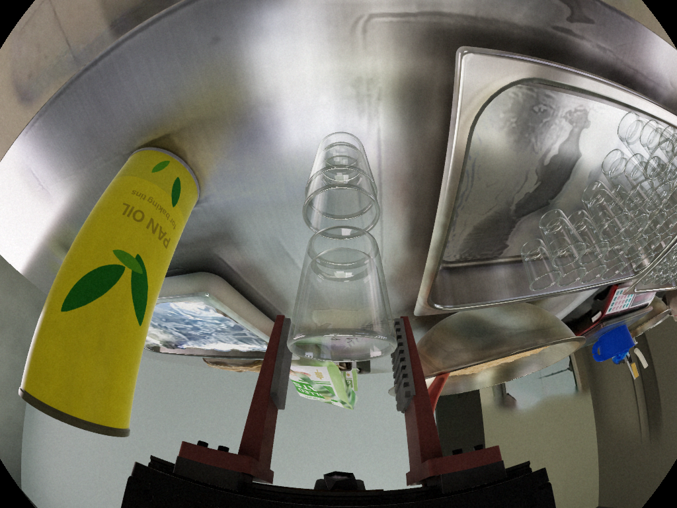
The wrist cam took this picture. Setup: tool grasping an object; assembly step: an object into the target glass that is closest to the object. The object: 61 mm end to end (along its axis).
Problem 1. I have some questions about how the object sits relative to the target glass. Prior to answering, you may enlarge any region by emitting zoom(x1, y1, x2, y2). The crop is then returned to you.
zoom(170, 150, 430, 410)
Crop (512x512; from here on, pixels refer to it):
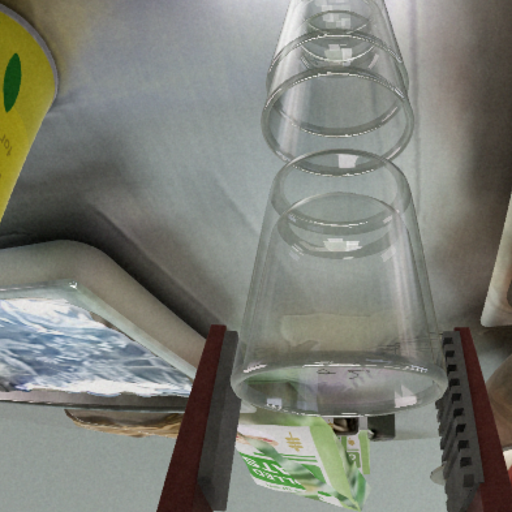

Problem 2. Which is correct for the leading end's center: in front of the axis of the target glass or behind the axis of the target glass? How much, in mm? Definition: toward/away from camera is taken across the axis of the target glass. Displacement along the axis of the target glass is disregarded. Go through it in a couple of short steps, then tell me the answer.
Leading end at x=340, y=190, target glass at x=337, y=130
Gap along the axis ≈ 30.7 mm
Pushed straight in, it lands at x=339, y=115
Its miss has a component of 14.6 px toward the viewer
Scale that way ≈ 2.11 px/mm
Offset = 14.6 / 2.11 = 6.9 mm
Final answer: in front, 6.9 mm

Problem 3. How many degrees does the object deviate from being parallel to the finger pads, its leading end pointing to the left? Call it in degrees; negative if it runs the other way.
1

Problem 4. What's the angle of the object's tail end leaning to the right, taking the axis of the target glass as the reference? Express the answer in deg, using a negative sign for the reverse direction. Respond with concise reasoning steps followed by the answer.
Leading end at x=340, y=190
50 mm back along its center line: x=340, y=356
If it were straight, that would be at x=341, y=354
The difference has a component of 0.9 px to the left
At about 4.12 px/mm, that's 0.9 / 4.12 = 0.2 mm
Its tail end leans asin(0.2 / 50) = 0° that way
Final answer: 0
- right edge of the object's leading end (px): x=408, y=190
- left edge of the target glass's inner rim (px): x=266, y=130
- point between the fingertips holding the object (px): x=339, y=354
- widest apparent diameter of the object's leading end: 137 px
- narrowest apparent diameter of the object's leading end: 82 px
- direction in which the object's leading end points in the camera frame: [0.01, -0.82, 0.57]
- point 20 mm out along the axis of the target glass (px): x=337, y=176
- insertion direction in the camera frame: [0.00, -0.81, 0.59]
